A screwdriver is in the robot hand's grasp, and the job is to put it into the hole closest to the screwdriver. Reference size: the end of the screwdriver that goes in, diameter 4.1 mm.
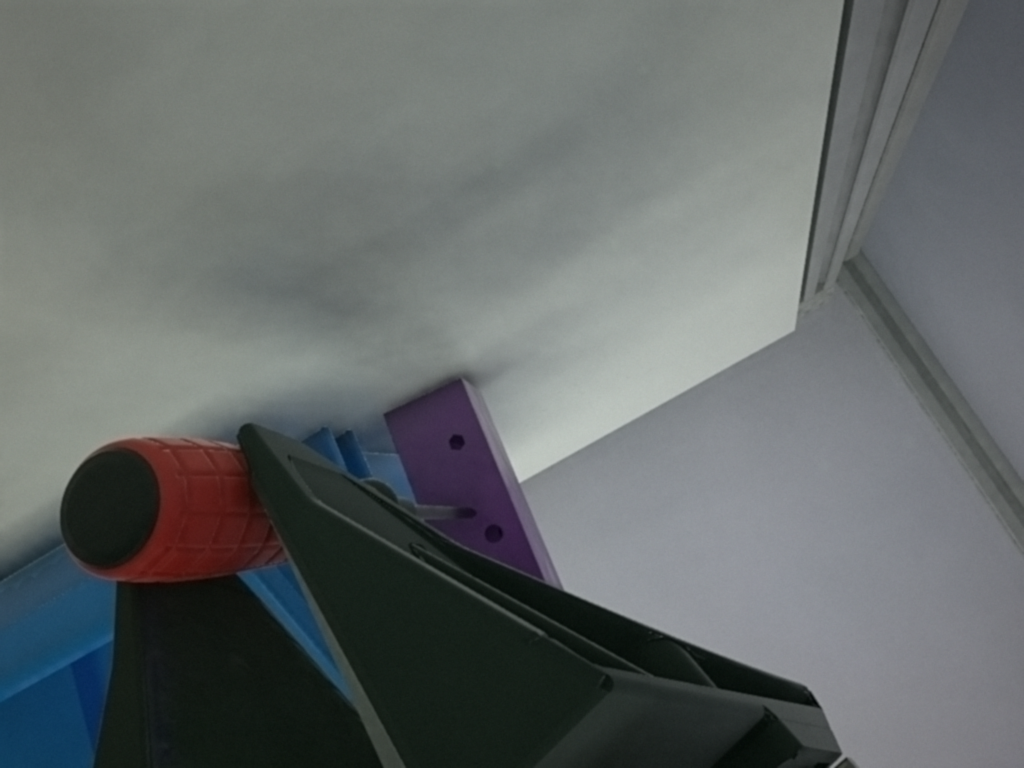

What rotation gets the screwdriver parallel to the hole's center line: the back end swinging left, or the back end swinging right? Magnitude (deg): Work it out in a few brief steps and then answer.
Leading end at x=474, y=513
50 mm back along its center line: x=423, y=512
If it were straight, that would be at x=436, y=515
The difference has a component of 13.7 px left
At about 3.17 px/mm, that's 13.7 / 3.17 = 4.3 mm
Its back end leans asin(4.3 / 50) = 5° that way, so its leading end points right
=> right, 5 deg
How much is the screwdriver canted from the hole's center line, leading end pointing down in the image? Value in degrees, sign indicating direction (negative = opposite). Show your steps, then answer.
Leading end at x=474, y=513
50 mm back along its center line: x=423, y=512
If it were straight, that would be at x=436, y=515
The difference has a component of 3.2 px up in the image
At about 3.36 px/mm, that's 3.2 / 3.36 = 1.0 mm
Its back end leans asin(1.0 / 50) = 1° that way, so its leading end points down in the image
=> 1
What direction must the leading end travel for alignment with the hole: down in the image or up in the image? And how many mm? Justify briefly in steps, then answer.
Leading end at x=474, y=513, hole at x=493, y=533
Gap along the axis ≈ 2.3 mm
Pushed straight in, it lands at x=476, y=513
Its miss has a component of 20.4 px up in the image
Scale that way ≈ 2.7 px/mm
Offset = 20.4 / 2.7 = 7.6 mm
=> down, 7.6 mm
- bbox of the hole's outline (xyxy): [484, 524, 502, 543]
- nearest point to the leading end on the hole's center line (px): x=492, y=533
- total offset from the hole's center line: 10.1 mm
